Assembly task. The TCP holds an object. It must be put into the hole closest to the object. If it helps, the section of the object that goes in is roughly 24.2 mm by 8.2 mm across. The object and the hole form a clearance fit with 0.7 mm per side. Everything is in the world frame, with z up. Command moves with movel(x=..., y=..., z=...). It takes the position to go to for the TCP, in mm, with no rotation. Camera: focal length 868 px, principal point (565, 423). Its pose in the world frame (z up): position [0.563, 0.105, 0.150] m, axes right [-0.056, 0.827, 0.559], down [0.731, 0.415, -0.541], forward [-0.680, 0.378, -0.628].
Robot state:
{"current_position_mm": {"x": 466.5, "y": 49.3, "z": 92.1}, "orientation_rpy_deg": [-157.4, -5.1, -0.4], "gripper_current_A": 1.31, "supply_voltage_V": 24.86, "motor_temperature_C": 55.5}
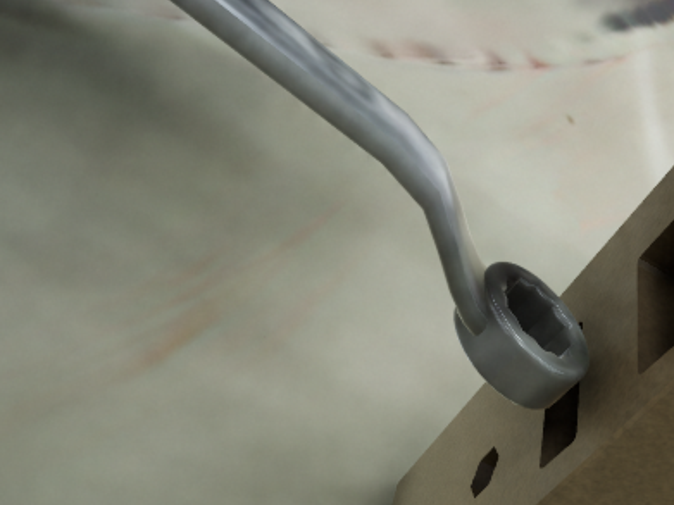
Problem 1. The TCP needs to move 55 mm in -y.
movel(x=466.5, y=-5.7, z=92.1)
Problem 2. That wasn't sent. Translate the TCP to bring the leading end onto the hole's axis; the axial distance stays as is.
movel(x=467.1, y=49.3, z=87.9)
